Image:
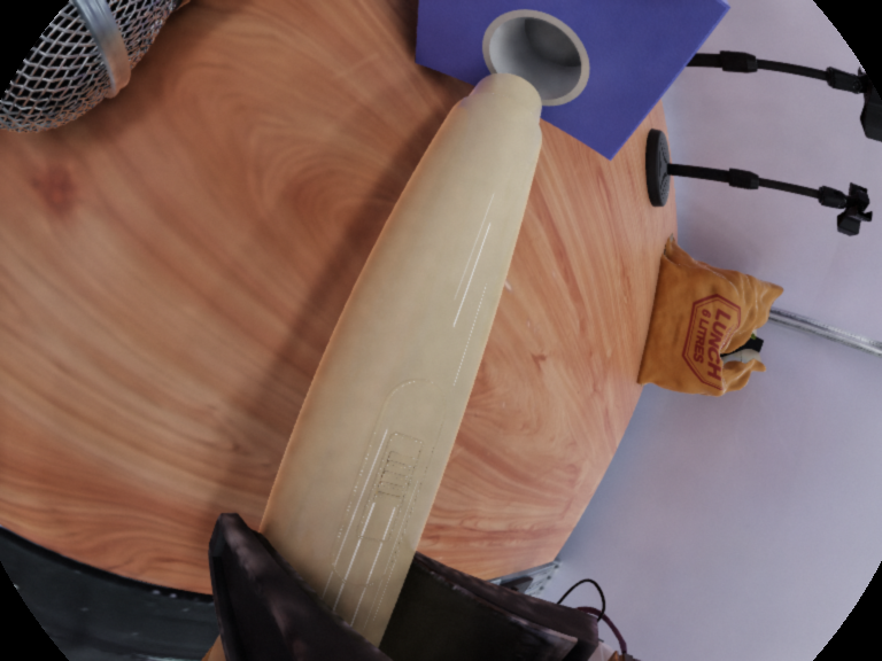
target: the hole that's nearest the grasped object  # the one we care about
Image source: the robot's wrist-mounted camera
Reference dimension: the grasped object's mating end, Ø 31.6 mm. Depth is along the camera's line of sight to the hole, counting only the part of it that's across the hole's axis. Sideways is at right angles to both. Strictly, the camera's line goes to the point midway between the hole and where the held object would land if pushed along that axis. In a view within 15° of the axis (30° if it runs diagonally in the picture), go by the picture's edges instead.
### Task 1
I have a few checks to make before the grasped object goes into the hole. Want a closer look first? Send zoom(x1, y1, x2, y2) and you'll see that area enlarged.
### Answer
zoom(230, 0, 720, 490)
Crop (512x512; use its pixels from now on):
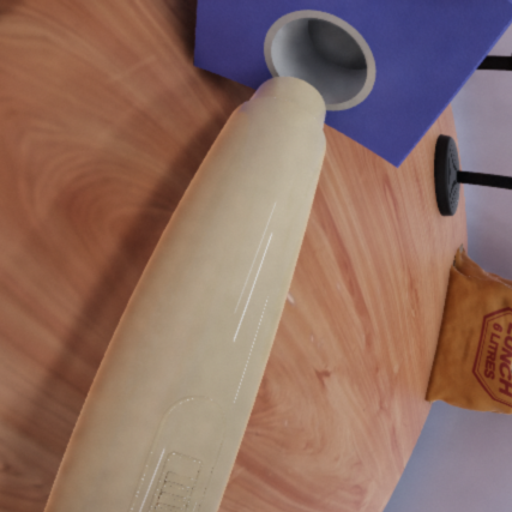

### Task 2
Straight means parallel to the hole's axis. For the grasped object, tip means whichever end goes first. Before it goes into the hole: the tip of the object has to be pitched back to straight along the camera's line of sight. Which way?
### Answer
Toward the lens

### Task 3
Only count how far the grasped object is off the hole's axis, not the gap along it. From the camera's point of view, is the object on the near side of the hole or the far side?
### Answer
The far side.

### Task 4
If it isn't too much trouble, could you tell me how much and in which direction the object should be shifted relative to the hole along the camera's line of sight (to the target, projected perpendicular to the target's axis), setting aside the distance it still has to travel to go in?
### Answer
19.4 mm toward the camera

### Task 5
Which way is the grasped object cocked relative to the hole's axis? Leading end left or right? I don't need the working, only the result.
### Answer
left

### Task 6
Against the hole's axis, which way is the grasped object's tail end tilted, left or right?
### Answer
right

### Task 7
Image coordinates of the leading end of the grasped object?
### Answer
(290, 104)

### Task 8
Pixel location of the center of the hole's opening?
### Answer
(317, 62)

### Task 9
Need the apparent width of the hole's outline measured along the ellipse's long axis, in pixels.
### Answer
102 px

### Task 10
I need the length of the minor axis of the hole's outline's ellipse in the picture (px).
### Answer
79 px

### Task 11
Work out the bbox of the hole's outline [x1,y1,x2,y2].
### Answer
[271, 18, 367, 104]

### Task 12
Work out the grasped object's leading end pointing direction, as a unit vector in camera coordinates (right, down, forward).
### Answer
[0.33, -0.90, 0.27]

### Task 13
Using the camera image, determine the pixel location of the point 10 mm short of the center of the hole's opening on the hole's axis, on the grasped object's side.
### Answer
(306, 74)

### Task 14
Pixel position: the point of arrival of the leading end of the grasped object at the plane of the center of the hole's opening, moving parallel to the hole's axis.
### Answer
(294, 100)

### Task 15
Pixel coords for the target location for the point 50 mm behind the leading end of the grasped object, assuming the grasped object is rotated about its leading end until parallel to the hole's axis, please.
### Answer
(215, 194)
